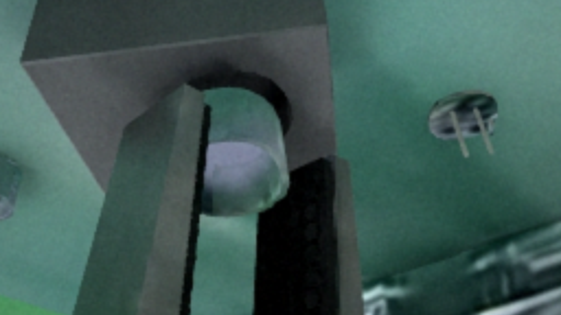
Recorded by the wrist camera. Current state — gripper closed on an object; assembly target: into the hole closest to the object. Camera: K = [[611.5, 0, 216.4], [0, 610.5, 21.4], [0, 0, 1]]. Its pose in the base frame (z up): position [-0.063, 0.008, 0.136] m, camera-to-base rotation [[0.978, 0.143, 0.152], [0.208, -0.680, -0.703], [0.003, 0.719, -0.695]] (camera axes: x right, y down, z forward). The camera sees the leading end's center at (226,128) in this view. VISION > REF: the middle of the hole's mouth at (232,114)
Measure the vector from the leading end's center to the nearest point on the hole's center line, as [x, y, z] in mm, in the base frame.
[1.7, -0.4, 0.0]

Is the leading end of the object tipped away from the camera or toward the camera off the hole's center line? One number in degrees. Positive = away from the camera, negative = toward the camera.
5

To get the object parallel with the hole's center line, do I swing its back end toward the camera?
No

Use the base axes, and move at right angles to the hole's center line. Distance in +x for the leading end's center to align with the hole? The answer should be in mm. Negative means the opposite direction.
1.7

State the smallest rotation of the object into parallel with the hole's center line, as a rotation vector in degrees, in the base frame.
[5, -1, 0]

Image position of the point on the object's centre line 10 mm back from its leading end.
(228,168)

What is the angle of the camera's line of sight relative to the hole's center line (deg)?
55

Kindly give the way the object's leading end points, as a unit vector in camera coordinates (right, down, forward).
[-0.04, -0.66, 0.75]

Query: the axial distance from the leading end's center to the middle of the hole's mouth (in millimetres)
4.1

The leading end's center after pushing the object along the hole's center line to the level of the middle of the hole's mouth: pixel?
(225,112)

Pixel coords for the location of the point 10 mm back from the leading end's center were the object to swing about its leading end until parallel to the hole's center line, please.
(226,170)
